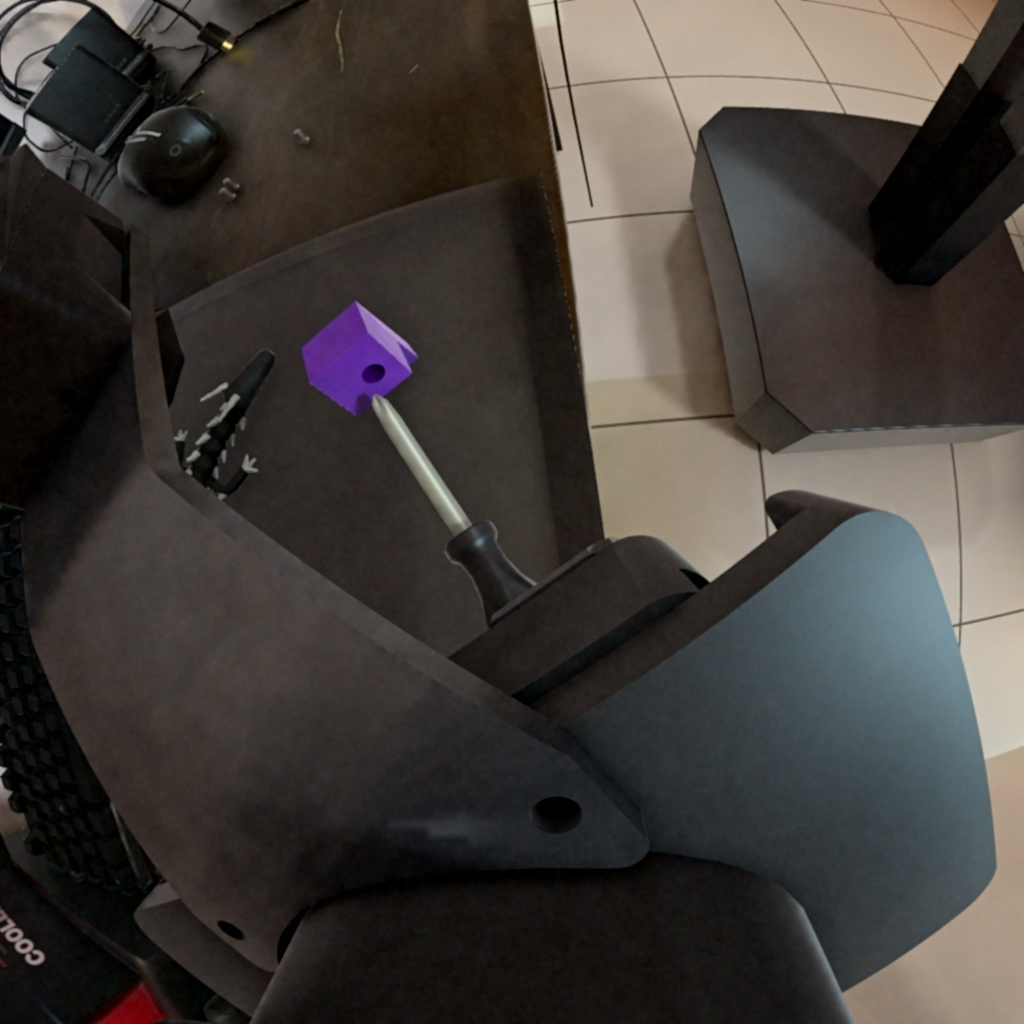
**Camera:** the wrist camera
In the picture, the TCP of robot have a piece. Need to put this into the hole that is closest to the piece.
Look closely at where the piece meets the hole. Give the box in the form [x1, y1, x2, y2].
[300, 330, 450, 480]
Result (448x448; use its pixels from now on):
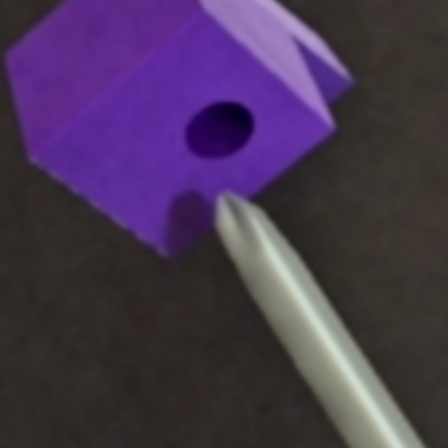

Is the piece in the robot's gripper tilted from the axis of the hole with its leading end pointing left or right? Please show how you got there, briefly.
Leading end at (223, 196)
30 mm back along its center line: (371, 423)
If it were straight, that would be at (305, 406)
The difference has a component of 55.2 px right
At about 10.76 px/mm, that's 55.2 / 10.76 = 5.1 mm
Its rear end leans asin(5.1 / 30) = 10° that way, so its leading end points left
=> left

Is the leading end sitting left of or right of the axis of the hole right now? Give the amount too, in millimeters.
left, 2.0 mm

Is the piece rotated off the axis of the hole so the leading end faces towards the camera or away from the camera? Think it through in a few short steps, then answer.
Leading end at (223, 196)
30 mm back along its center line: (371, 423)
If it were straight, that would be at (305, 406)
The difference has a component of 54.3 px away from the camera
At about 6.64 px/mm, that's 54.3 / 6.64 = 8.2 mm
Its rear end leans asin(8.2 / 30) = 16° that way, so its leading end points towards the camera
=> towards

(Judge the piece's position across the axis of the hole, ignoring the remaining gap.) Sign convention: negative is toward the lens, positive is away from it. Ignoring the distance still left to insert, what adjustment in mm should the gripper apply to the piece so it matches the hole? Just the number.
-1.1

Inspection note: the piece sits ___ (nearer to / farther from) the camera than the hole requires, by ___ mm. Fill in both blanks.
Farther from, 1.1 mm

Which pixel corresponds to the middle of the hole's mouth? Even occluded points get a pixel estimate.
(219, 130)

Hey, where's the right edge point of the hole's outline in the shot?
(253, 117)

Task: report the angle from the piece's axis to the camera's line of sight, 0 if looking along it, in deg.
59°

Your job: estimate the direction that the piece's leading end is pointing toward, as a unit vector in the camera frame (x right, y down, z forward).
[-0.56, -0.80, 0.20]

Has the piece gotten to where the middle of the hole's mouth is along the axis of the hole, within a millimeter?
no

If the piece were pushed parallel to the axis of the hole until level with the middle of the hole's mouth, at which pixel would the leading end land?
(204, 145)
